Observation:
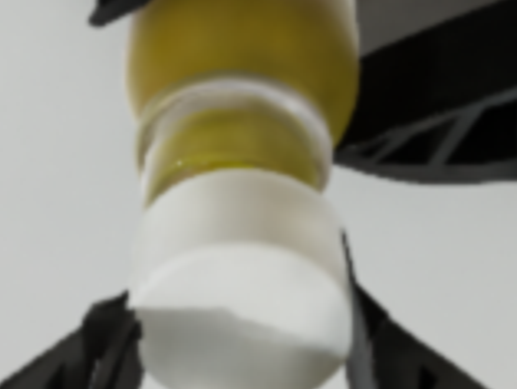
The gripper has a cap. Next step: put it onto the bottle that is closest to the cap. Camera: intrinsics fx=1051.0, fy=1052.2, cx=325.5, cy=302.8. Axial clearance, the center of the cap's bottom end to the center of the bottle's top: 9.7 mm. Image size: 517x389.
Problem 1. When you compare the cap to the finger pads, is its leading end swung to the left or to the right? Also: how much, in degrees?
0°
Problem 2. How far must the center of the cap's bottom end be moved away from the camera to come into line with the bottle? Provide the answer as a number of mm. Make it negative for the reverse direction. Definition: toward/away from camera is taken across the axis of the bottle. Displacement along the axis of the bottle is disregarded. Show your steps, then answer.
Leading end at (242, 255), bottle at (231, 224)
Gap along the axis ≈ 9.7 mm
Pushed straight on, it lands at (246, 210)
Its miss has a component of 14.7 px nearer to the camera
Scale that way ≈ 4.86 px/mm
Offset = 14.7 / 4.86 = 3.0 mm
Final answer: 3.0
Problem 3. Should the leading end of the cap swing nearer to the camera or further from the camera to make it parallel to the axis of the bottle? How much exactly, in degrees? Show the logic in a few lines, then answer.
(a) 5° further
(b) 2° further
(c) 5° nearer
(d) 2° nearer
If it were straight, the cap would be seen about 45° from end-on
It's seen about 40° from end-on
Its back end leans 45 - 40 = 5° nearer to the camera, so its leading end points further from the camera
Final answer: c
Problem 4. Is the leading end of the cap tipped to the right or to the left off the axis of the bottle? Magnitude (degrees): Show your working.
Leading end at (242, 255)
10 mm back along its center line: (243, 302)
If it were straight, that would be at (238, 306)
The difference has a component of 3.9 px to the right
At about 7.27 px/mm, that's 3.9 / 7.27 = 0.5 mm
Its back end leans asin(0.5 / 10) = 3° that way, so its leading end points to the left
Final answer: left, 3°
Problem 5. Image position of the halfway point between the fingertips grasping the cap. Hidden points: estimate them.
(243, 261)
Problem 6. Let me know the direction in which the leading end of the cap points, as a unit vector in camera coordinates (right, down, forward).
[-0.06, -0.68, 0.73]
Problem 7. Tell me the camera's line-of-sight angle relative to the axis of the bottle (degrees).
43°
